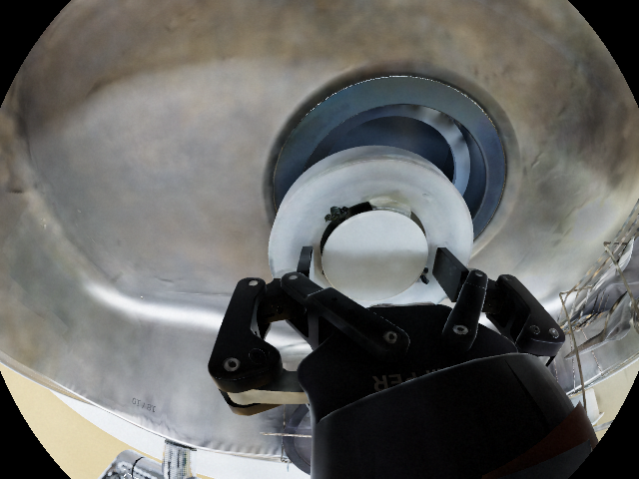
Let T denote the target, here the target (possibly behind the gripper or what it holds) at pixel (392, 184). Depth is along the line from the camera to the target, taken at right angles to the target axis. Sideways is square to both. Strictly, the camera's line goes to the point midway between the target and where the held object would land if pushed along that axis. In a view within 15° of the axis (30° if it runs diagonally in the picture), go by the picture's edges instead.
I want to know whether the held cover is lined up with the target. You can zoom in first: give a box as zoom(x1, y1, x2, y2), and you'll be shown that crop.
zoom(150, 0, 490, 340)
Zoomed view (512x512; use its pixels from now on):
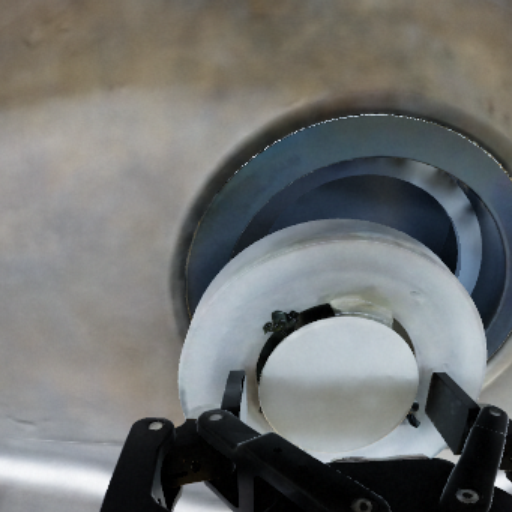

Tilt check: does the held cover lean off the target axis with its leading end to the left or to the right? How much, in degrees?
left, 5°

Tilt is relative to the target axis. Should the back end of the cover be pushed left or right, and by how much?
Left, 5°

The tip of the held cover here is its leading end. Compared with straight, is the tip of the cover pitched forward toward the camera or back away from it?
The tip is pitched back away from the camera.

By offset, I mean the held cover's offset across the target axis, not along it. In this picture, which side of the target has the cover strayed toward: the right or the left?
It has strayed toward the left.

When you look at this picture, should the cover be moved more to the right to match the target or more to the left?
right

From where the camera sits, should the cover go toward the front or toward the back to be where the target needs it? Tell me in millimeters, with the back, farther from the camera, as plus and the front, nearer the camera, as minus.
-11 mm

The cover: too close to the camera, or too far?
Too far

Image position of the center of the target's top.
(364, 277)

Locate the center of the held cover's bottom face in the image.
(337, 370)

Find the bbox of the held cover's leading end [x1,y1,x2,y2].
[186, 219, 470, 471]

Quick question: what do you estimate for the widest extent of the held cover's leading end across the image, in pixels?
286 px

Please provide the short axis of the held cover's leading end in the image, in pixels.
248 px

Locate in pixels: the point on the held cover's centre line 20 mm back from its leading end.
(344, 395)

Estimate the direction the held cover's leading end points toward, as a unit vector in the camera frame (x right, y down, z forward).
[0.03, -0.50, 0.86]

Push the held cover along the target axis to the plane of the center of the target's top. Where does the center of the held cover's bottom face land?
(324, 305)
